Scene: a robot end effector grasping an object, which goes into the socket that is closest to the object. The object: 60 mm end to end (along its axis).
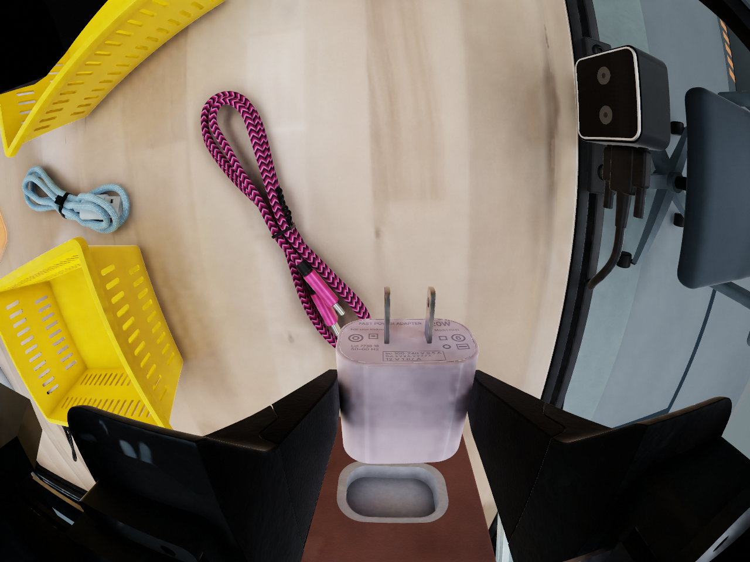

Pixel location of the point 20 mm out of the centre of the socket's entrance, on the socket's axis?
(398, 469)
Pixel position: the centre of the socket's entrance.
(393, 490)
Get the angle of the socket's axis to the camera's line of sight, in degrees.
34°
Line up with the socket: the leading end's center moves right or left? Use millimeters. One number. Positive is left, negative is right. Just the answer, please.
-1.6
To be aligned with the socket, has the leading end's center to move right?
yes
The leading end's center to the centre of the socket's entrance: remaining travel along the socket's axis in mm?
57.3 mm
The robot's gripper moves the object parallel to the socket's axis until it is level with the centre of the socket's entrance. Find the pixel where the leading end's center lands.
(385, 509)
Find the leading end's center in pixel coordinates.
(401, 435)
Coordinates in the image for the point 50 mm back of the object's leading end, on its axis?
(408, 318)
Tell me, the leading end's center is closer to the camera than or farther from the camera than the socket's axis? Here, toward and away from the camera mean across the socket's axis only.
closer
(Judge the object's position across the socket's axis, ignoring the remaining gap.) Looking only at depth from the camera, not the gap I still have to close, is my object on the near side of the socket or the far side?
It's on the near side.
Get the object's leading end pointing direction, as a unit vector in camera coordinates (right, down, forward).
[0.00, 0.94, 0.34]
